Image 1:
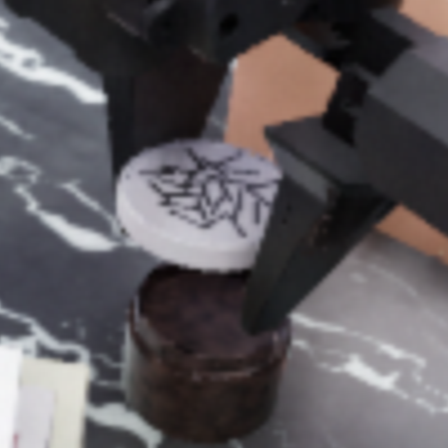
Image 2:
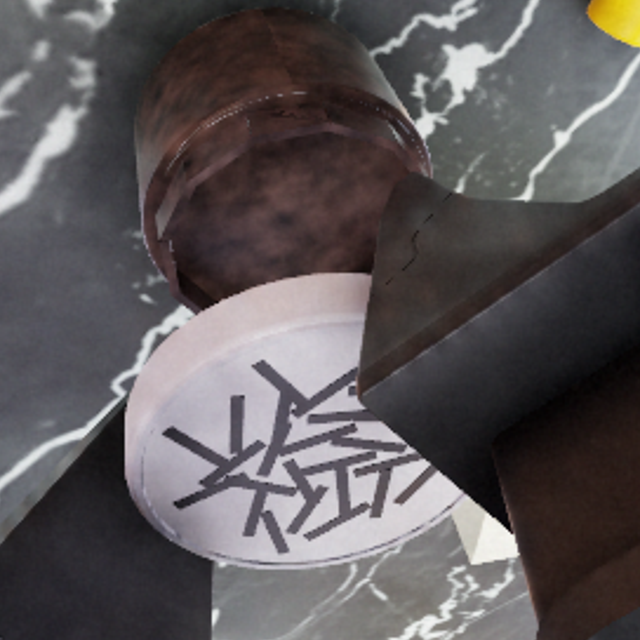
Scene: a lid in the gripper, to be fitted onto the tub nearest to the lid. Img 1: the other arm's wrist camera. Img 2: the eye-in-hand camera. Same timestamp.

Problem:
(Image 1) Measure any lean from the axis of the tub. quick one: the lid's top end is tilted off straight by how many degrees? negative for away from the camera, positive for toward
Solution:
-5°
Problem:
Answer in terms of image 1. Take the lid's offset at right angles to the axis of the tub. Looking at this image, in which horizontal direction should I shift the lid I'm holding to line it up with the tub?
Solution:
To the right.
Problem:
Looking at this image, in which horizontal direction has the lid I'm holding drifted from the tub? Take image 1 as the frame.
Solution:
To the left.
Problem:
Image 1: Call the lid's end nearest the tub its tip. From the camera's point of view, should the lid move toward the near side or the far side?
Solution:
Toward the near side.
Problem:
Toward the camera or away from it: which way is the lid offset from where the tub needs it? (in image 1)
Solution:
Away
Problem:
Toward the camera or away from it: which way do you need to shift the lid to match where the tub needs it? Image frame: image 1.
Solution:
Toward
